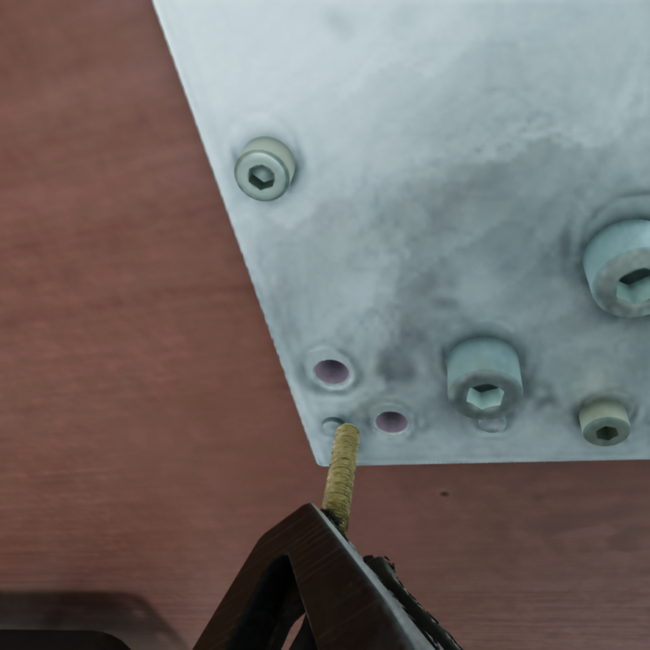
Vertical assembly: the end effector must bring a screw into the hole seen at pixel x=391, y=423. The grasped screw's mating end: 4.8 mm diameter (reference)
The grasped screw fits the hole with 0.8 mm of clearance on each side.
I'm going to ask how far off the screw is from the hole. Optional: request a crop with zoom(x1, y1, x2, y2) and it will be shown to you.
zoom(230, 370, 460, 600)
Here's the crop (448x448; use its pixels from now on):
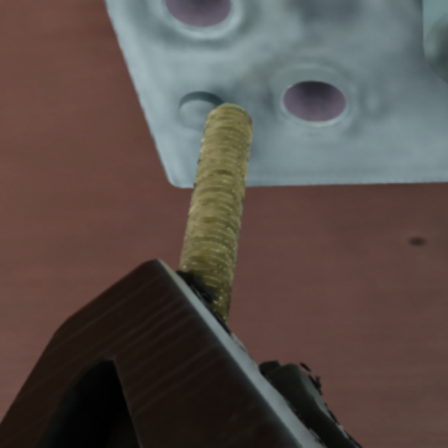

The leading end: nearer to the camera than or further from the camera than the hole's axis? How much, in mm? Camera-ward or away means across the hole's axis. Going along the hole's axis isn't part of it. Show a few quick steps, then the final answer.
Leading end at (229, 116), hole at (314, 104)
Gap along the axis ≈ 3.5 mm
Pushed straight in, it lands at (233, 90)
Its miss has a component of 4.0 px nearer to the camera
Scale that way ≈ 6.31 px/mm
Offset = 4.0 / 6.31 = 0.6 mm
So: Nearer, 0.6 mm

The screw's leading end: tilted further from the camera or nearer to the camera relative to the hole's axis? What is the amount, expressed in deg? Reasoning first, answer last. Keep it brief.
If it were straight, the screw would be seen about 51° from end-on
It's seen about 39° from end-on
Its rear end leans 51 - 39 = 12° nearer to the camera, so its leading end points further from the camera
So: Further, 12°
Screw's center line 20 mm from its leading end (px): (207, 258)
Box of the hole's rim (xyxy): [283, 83, 346, 124]
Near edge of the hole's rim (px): (317, 83)
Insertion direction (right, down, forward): [0.13, -0.65, 0.75]
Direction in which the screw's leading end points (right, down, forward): [0.13, -0.48, 0.87]
